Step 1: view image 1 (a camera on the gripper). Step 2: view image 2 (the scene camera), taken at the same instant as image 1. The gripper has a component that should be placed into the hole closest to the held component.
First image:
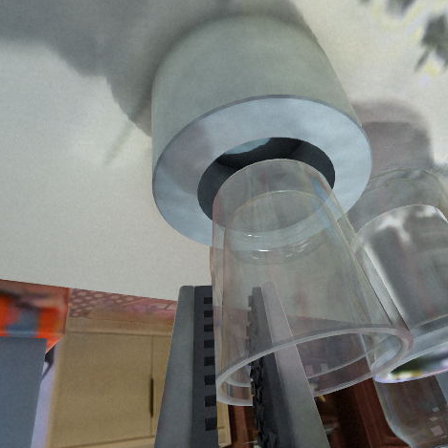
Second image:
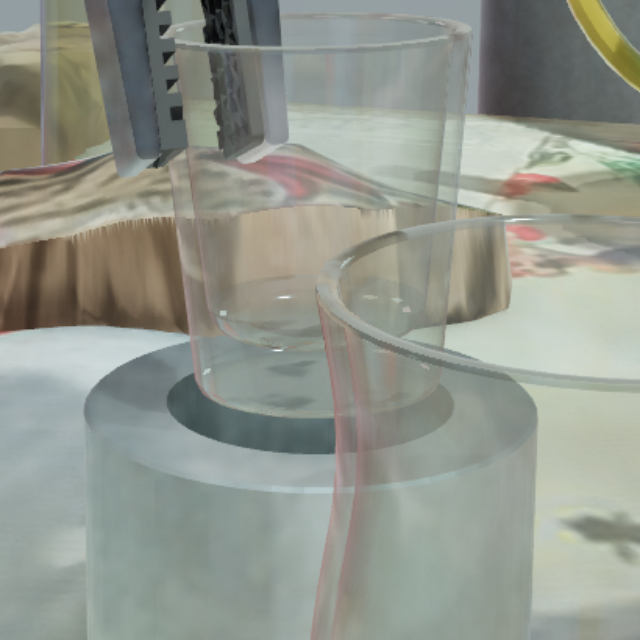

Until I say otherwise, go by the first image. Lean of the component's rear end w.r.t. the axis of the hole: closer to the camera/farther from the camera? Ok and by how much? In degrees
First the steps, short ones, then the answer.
If it were straight, the component would be seen about 51° from end-on
It's seen about 48° from end-on
Its rear end leans 51 - 48 = 3° closer to the camera, so its leading end points farther from the camera
So: 3° closer

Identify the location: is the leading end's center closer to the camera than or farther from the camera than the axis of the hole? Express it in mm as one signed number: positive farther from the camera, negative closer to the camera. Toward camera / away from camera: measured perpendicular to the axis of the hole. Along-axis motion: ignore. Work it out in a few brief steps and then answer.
The first image: leading end at [272, 202], hole at [268, 192]
The second image: leading end at [317, 384], hole at [309, 399]
Let g be the gap along the axis, d the offset away from the first image's camera, and s the offset to the right in the first image
s ≈ 0.3 mm
In the first image it looks 3.6 mm out along the axis: 0.76 g + 0.65 d = 3.6
In the second image it looks 2.4 mm out along the axis: 0.94 g - 0.29 d + 0.18 s = 2.4
Solving: g = 3.1 mm, d = 1.9 mm
So: +1.9
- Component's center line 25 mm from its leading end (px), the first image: [287, 265]
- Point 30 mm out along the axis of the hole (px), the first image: [287, 271]
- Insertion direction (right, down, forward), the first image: [-0.22, -0.81, 0.54]
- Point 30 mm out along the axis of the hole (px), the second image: [311, 214]
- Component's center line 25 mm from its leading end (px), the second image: [315, 227]
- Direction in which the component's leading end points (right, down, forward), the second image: [0.02, 0.99, 0.15]
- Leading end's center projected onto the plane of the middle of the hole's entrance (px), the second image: [317, 403]
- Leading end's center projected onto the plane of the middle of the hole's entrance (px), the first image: [270, 195]

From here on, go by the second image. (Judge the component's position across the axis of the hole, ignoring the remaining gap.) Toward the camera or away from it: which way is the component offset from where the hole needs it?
Toward

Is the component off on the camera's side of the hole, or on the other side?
the camera's side

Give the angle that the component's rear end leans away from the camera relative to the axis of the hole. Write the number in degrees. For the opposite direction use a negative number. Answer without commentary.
+3
